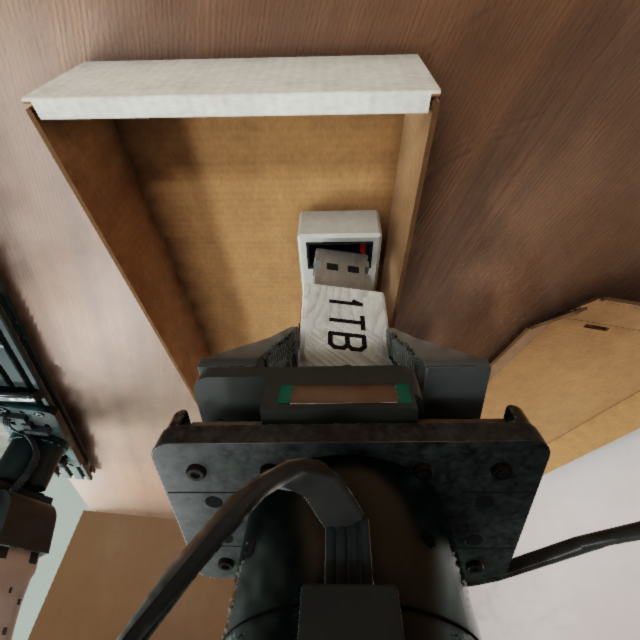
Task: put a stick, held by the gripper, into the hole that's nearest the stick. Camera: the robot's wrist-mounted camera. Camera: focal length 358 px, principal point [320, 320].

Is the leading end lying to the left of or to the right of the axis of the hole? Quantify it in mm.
right, 0.6 mm
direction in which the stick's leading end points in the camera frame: [0.02, -0.75, 0.66]
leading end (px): [340, 257]
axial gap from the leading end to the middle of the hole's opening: 2.2 mm
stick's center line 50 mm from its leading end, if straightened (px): [341, 314]
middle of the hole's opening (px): [339, 255]
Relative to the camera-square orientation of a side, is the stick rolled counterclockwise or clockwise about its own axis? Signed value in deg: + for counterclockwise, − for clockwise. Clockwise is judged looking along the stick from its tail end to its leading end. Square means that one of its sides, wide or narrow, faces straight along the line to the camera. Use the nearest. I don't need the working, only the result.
-12
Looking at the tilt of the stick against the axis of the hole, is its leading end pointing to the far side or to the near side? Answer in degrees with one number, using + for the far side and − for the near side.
0
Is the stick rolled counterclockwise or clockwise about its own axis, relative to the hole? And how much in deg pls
clockwise, 10°
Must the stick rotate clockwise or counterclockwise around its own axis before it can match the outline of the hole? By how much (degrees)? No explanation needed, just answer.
counterclockwise, 10°
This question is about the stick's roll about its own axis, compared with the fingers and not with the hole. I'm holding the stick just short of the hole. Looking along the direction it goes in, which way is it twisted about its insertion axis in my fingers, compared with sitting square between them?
Clockwise
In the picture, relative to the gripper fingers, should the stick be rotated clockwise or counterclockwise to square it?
It should be rotated counterclockwise.
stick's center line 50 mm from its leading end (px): [341, 313]
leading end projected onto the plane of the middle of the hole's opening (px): [340, 255]
